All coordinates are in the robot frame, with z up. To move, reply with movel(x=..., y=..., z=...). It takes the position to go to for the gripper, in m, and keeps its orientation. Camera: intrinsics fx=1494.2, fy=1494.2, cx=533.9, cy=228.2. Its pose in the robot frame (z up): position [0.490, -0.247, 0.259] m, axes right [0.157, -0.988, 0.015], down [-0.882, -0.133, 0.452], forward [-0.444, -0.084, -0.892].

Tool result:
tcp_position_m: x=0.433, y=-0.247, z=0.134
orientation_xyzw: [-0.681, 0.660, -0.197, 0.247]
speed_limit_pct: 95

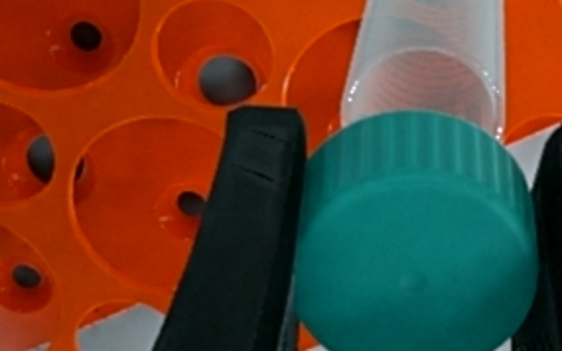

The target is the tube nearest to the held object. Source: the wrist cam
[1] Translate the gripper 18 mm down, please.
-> movel(x=0.433, y=-0.247, z=0.116)
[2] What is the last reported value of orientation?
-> [-0.681, 0.660, -0.197, 0.247]
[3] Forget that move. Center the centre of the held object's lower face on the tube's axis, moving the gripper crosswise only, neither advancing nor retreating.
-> movel(x=0.433, y=-0.247, z=0.134)
